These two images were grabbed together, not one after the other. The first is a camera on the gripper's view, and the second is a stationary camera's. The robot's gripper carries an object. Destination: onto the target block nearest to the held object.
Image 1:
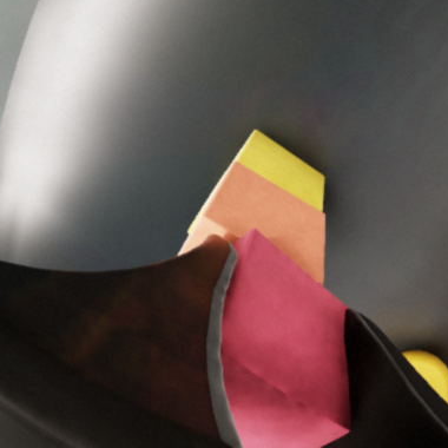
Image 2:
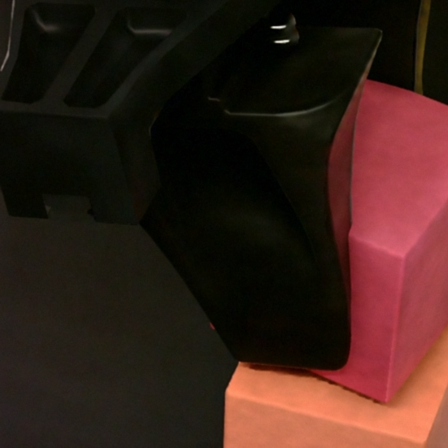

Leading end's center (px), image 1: [261, 307]
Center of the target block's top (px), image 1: [232, 294]
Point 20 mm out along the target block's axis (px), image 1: [212, 351]
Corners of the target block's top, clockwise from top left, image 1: [201, 214], [326, 284], [256, 353], [152, 298]
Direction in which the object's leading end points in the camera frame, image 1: [0.12, -0.38, 0.92]
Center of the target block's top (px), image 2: [354, 347]
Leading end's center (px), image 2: [349, 303]
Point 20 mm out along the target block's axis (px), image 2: [361, 262]
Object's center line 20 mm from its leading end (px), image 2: [354, 217]
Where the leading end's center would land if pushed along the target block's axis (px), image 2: [348, 313]
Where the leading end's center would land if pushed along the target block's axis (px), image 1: [263, 300]
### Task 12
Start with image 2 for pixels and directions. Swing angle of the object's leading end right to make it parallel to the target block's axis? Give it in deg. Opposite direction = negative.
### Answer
-1
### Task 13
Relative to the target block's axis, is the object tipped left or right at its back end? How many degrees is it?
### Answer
1° left
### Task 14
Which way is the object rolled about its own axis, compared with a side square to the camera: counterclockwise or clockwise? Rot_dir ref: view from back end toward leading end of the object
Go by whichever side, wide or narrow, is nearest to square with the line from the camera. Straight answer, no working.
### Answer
Clockwise
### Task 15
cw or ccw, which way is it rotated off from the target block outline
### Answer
cw
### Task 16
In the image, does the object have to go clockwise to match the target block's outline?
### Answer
No.
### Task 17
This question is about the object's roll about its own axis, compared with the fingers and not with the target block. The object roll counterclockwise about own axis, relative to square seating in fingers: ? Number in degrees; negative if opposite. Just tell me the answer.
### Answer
-12
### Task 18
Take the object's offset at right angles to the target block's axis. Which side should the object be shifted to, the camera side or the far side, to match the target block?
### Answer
The camera side, 8.2 mm.
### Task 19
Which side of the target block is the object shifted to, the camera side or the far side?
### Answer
The far side, 8.2 mm.
